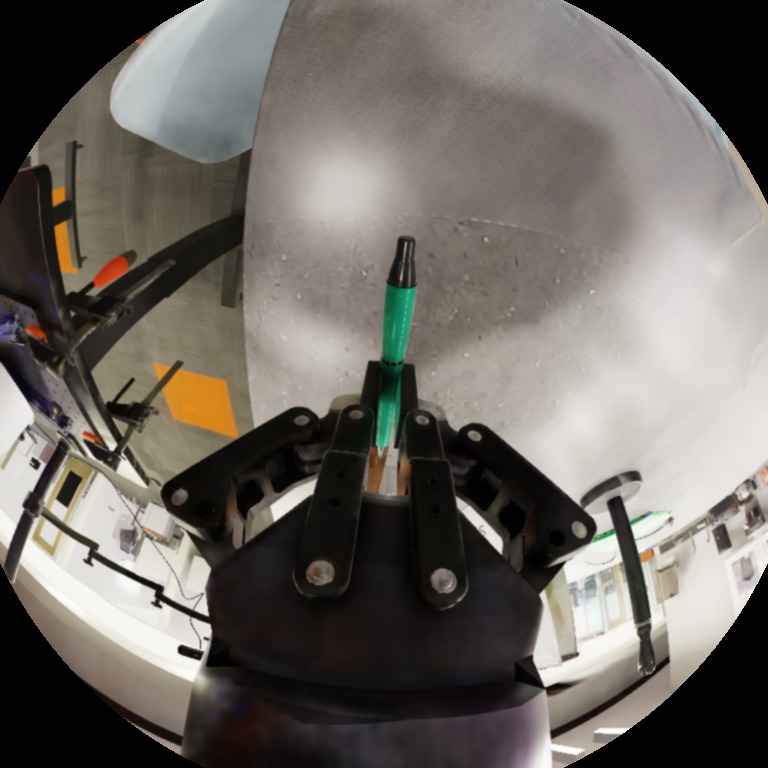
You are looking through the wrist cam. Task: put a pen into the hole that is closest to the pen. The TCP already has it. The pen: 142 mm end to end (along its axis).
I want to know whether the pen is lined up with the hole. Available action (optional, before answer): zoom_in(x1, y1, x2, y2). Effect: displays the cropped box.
zoom_in(340, 390, 440, 490)
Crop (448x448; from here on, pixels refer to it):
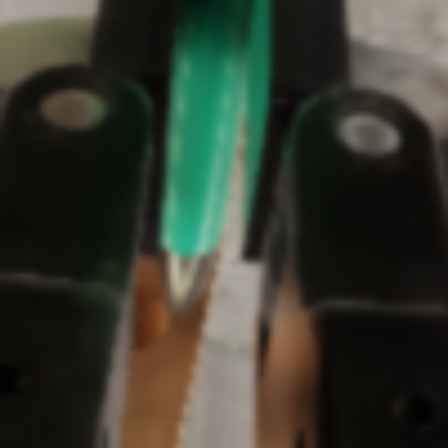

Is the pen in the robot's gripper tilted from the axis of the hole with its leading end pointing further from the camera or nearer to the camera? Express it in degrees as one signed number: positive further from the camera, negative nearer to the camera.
+2

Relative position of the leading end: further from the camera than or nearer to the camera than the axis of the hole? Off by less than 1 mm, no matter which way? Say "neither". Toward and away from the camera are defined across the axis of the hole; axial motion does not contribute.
Further

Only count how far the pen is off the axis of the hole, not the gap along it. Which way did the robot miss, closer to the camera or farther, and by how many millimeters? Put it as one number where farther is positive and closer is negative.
+3.0 mm

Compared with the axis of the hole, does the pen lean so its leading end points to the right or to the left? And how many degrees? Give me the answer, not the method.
Right, 2°

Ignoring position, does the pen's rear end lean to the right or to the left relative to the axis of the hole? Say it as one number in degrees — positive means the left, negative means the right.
+2
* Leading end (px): [177, 308]
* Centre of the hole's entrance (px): [131, 318]
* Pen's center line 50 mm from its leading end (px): [205, 95]
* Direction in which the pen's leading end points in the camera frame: [-0.08, 0.71, 0.70]
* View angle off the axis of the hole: 32°
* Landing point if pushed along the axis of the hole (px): [177, 309]
